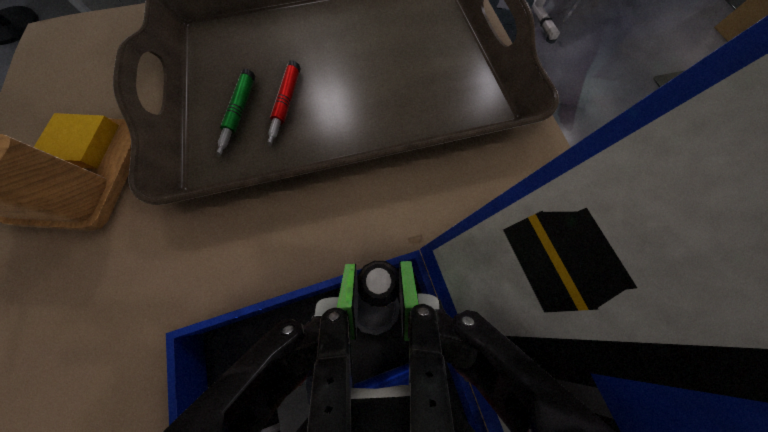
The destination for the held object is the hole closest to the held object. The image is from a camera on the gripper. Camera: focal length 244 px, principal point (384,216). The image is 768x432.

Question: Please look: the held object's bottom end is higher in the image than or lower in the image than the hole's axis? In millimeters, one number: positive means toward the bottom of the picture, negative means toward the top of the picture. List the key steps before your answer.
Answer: Leading end at (379,285), hole at (374,307)
Gap along the axis ≈ 26.1 mm
Pushed straight in, it lands at (380,287)
Its miss has a component of 20.0 px toward the top of the picture
Scale that way ≈ 1.35 px/mm
Offset = 20.0 / 1.35 = 14.8 mm
Answer: -14.8
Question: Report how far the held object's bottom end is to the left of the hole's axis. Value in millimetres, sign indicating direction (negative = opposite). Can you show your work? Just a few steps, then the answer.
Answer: Leading end at (379,285), hole at (374,307)
Gap along the axis ≈ 26.1 mm
Pushed straight in, it lands at (380,287)
Its miss has a component of 5.4 px right
Scale that way ≈ 1.28 px/mm
Offset = 5.4 / 1.28 = 4.2 mm
Answer: -4.2
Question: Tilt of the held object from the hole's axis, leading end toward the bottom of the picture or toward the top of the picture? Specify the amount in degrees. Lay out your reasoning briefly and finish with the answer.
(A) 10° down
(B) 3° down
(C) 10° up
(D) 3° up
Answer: Leading end at (379,285)
20 mm back along its center line: (378,281)
If it were straight, that would be at (378,283)
The difference has a component of 2.0 px toward the top of the picture
At about 1.7 px/mm, that's 2.0 / 1.7 = 1.2 mm
Its rear end leans asin(1.2 / 20) = 3° that way, so its leading end points toward the bottom of the picture
Answer: B
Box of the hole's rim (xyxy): [354, 285, 394, 329]
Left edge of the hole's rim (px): (353,307)
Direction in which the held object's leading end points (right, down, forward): [0.00, 0.38, 0.93]
